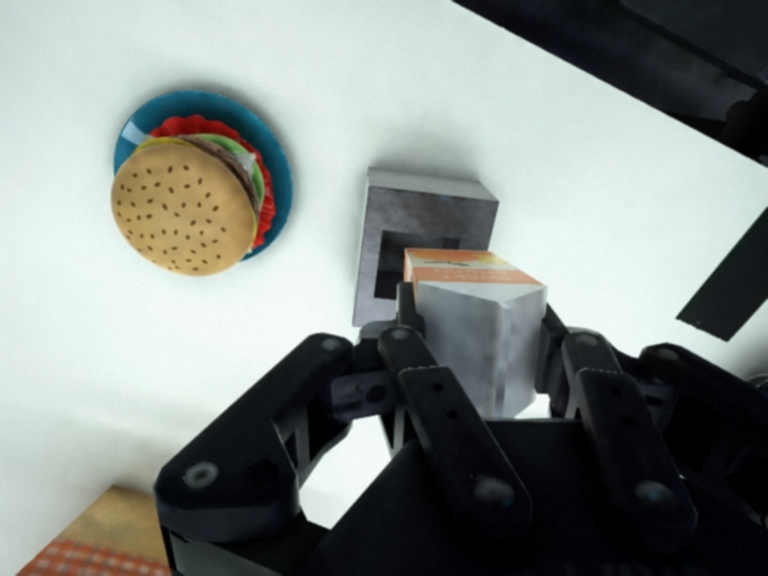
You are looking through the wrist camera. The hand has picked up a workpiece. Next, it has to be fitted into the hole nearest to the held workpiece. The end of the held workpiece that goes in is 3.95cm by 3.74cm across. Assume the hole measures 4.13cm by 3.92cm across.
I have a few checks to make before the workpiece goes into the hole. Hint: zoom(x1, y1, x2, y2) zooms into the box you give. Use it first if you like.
zoom(240, 116, 700, 576)
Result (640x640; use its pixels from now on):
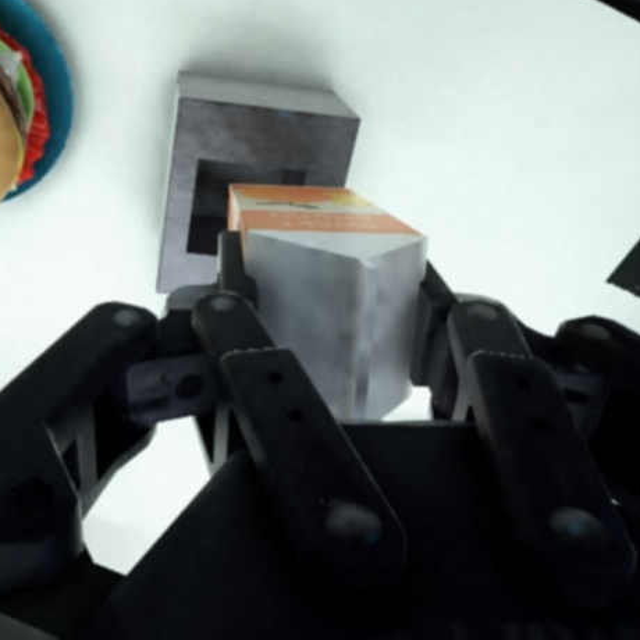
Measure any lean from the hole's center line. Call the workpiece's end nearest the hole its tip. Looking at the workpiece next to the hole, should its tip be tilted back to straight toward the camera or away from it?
Its tip should be tilted back toward the camera.
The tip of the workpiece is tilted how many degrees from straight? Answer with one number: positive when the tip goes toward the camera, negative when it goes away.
-14°
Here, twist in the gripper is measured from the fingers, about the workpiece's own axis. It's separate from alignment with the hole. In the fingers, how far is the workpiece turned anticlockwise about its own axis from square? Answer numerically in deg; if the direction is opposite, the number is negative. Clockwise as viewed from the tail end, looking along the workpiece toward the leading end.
0
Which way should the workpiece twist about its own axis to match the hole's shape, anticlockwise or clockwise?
Clockwise
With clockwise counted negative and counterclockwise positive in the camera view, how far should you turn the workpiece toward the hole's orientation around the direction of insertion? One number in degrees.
-5°
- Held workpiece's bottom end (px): [285, 240]
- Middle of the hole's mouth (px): [244, 213]
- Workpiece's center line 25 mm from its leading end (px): [297, 257]
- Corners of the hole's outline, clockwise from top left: [198, 158], [307, 171], [287, 263], [185, 252]
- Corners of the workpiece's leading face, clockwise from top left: [230, 183], [348, 187], [339, 294], [225, 291]
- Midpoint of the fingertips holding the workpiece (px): [310, 264]
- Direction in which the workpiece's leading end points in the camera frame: [0.00, -0.21, 0.98]
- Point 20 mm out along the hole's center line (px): [250, 235]
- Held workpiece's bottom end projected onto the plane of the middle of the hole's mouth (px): [272, 203]
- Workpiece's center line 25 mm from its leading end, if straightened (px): [298, 276]
